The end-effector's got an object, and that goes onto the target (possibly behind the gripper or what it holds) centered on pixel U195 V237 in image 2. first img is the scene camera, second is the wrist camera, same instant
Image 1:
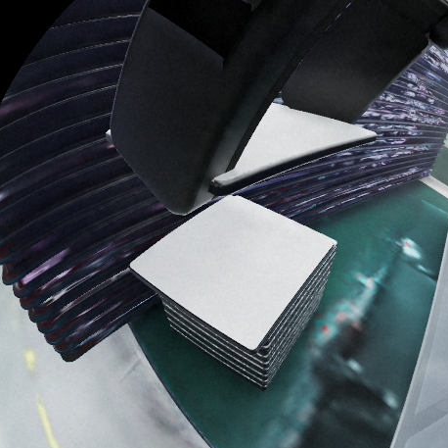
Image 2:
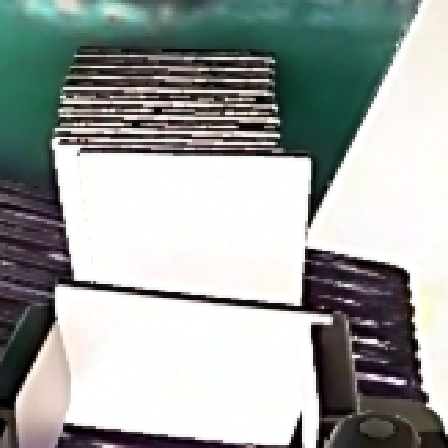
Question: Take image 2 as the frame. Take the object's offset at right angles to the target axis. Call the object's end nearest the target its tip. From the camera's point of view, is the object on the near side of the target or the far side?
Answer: The far side.
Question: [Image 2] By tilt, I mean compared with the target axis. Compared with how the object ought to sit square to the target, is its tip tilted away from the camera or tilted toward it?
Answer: Toward it
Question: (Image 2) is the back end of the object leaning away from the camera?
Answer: yes
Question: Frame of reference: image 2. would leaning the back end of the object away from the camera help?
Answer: no
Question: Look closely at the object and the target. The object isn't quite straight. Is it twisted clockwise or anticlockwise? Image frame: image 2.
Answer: clockwise
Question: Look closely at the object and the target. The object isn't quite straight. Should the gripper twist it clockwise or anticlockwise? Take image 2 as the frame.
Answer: anticlockwise
